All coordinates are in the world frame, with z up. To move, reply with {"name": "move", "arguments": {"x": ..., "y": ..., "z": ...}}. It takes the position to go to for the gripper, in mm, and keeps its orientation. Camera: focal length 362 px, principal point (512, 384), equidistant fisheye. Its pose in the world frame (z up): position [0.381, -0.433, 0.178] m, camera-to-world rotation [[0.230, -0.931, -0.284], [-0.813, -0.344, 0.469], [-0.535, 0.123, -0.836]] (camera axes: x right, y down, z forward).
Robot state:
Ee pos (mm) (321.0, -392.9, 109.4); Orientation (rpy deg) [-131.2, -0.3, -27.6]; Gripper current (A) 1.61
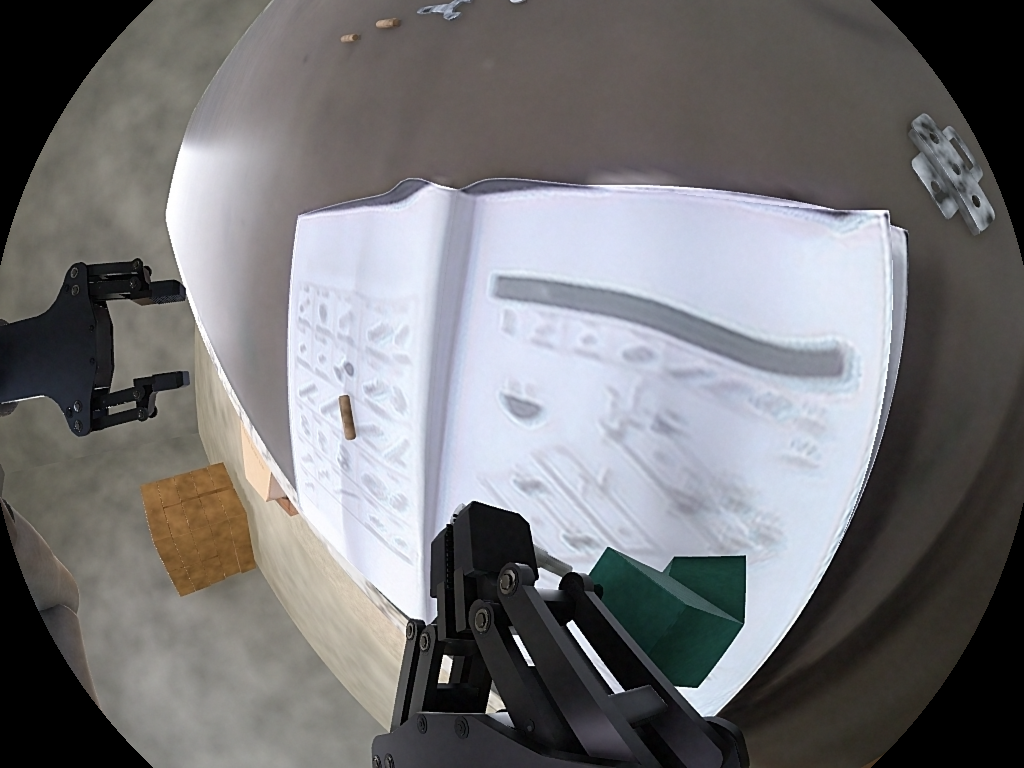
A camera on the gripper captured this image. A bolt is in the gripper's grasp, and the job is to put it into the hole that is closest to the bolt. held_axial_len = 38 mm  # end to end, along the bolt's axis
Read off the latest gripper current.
1.61 A
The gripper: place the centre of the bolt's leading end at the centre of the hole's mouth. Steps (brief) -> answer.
Now at (321.0, -392.9, 109.4)
Move by (-6.6, -10.3, -3.6)
x: 321.0 - 6.6 = 314.4
y: -392.9 - 10.3 = -403.2
z: 109.4 - 3.6 = 105.8
Answer: {"name": "move", "arguments": {"x": 314.4, "y": -403.2, "z": 105.8}}
